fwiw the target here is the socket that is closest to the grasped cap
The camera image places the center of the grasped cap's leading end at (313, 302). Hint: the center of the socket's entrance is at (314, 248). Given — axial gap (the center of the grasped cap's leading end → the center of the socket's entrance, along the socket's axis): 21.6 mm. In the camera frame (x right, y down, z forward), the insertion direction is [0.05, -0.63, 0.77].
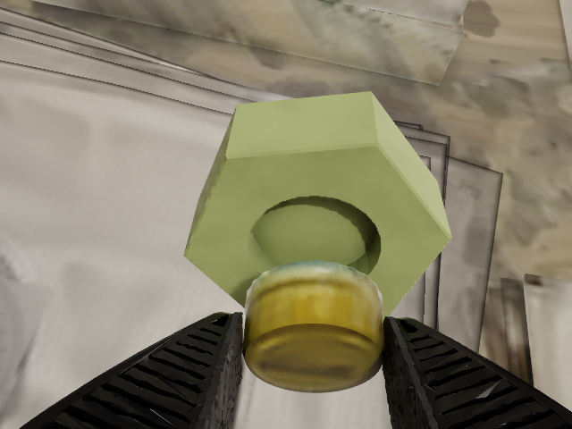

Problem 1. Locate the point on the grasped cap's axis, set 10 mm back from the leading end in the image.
(313, 345)
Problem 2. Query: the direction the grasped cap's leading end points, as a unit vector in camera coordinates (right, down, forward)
[0.03, -0.73, 0.69]
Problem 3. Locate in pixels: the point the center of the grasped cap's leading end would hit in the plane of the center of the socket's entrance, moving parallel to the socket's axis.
(314, 234)
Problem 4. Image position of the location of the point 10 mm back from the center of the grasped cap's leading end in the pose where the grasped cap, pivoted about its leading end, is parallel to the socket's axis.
(313, 341)
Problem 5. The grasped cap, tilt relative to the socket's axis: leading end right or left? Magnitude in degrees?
Left, 1 degree
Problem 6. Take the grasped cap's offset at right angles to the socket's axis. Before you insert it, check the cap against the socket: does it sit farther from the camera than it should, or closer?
Closer
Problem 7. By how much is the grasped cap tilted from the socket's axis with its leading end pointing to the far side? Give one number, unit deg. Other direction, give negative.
-8
